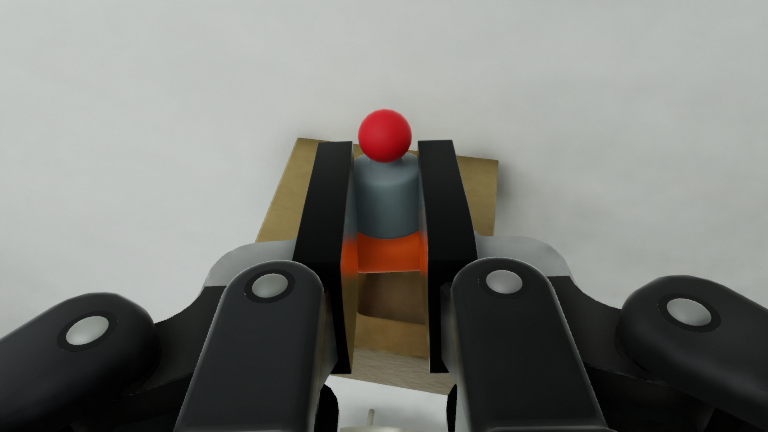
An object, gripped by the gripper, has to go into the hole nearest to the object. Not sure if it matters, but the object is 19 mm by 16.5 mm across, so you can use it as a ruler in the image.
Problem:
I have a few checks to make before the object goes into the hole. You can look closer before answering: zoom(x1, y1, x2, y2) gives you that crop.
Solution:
zoom(200, 72, 560, 432)
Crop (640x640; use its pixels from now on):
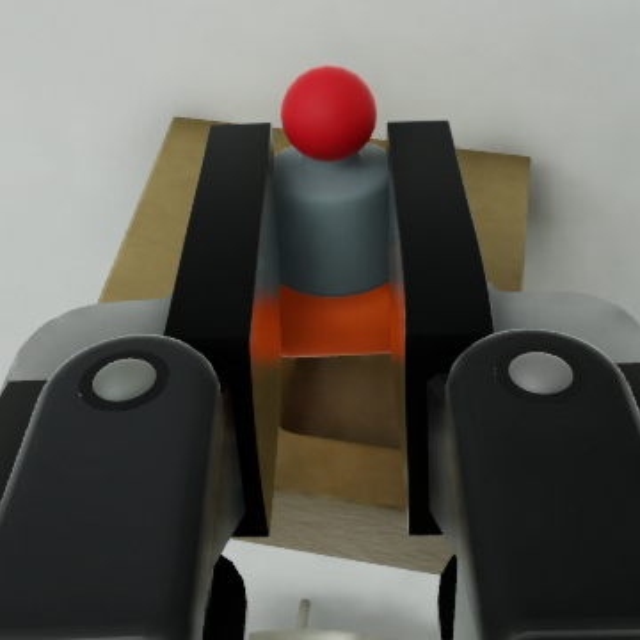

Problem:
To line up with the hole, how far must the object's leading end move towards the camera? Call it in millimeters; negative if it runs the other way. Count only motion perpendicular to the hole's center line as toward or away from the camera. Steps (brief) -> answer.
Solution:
Leading end at (336, 314), hole at (365, 358)
Gap along the axis ≈ 15.1 mm
Pushed straight in, it lands at (337, 378)
Its miss has a component of 20.0 px towards the camera
Scale that way ≈ 6.5 px/mm
Offset = 20.0 / 6.5 = 3.1 mm
So: -3.1

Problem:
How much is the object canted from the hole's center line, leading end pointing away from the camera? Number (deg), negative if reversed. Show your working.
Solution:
If it were straight, the object would be seen about 34° from end-on
It's seen about 53° from end-on
Its back end leans 53 - 34 = 19° away from the camera, so its leading end points towards the camera
So: -19

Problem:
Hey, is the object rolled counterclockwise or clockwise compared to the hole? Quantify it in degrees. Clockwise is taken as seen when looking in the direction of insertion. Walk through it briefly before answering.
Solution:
Across its leading end, its midline runs from (271, 317) to (400, 312)
Matched to the hole, that would run from (273, 309) to (400, 320)
So it's rolled about 12° counterclockwise
So: Counterclockwise, 12°

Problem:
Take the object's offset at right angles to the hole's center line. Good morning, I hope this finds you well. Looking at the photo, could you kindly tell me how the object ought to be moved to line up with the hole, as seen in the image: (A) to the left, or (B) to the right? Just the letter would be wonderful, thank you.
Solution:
B

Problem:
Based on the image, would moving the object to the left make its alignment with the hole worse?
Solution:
Yes

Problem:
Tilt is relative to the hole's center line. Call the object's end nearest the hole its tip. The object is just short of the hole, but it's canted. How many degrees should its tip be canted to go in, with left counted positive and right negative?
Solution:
+2°

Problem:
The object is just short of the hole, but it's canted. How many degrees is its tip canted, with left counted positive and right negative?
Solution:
-2°

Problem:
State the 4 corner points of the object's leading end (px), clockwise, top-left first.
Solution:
(274, 274), (394, 269), (407, 361), (269, 367)

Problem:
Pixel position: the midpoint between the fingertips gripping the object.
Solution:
(332, 213)

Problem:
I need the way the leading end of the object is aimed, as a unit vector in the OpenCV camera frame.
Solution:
[0.04, 0.83, 0.55]

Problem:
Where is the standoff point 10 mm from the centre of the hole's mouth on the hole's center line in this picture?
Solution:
(366, 317)

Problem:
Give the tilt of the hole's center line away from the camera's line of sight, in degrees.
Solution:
31°

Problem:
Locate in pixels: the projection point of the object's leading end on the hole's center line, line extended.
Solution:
(366, 293)
